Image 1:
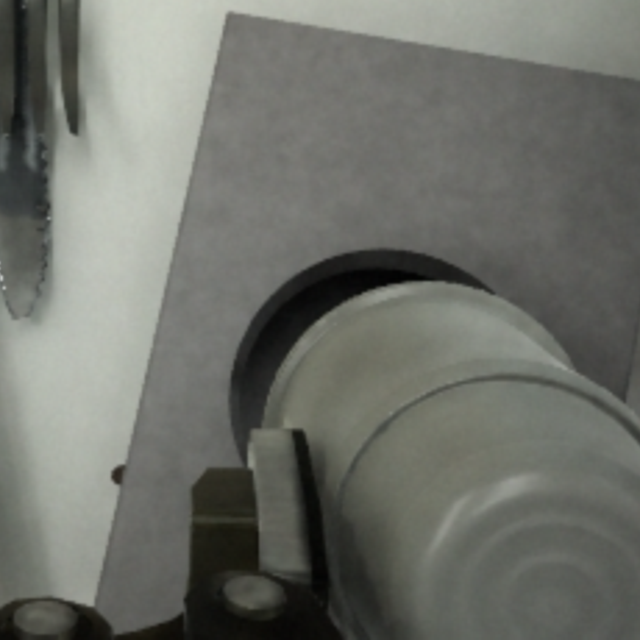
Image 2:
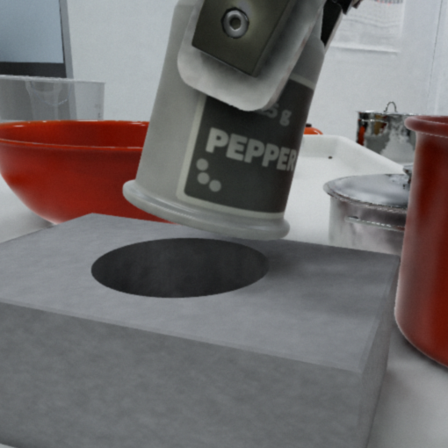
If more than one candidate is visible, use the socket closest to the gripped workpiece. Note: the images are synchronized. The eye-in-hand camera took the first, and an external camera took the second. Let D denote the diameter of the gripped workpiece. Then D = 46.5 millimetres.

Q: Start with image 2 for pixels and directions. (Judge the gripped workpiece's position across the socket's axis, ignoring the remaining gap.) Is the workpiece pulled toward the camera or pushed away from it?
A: pushed
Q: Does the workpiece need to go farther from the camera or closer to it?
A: Closer to the camera, by 3 mm.
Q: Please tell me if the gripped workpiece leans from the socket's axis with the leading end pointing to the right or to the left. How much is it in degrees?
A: 14 degrees left
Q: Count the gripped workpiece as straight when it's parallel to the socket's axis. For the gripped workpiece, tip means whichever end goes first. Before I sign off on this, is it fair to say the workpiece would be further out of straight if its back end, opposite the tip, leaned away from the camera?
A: Yes
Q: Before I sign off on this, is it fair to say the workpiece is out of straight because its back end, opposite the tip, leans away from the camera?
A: Yes
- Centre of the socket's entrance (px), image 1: x=384, y=401
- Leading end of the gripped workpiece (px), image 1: x=422, y=439
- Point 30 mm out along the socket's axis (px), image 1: x=392, y=395
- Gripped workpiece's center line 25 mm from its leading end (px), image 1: x=456, y=483
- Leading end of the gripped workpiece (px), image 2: x=208, y=213
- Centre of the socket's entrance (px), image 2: x=184, y=263
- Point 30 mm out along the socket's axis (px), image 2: x=181, y=155
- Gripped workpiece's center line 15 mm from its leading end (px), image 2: x=221, y=161
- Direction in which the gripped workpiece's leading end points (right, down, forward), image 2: [-0.28, 0.93, 0.23]
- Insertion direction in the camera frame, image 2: [-0.06, 0.94, 0.33]
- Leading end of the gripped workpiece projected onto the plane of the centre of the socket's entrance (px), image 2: x=208, y=258
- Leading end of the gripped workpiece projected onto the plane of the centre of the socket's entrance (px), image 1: x=417, y=439
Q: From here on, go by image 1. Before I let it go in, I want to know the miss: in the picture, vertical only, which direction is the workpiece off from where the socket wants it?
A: Down
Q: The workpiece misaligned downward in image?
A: Yes
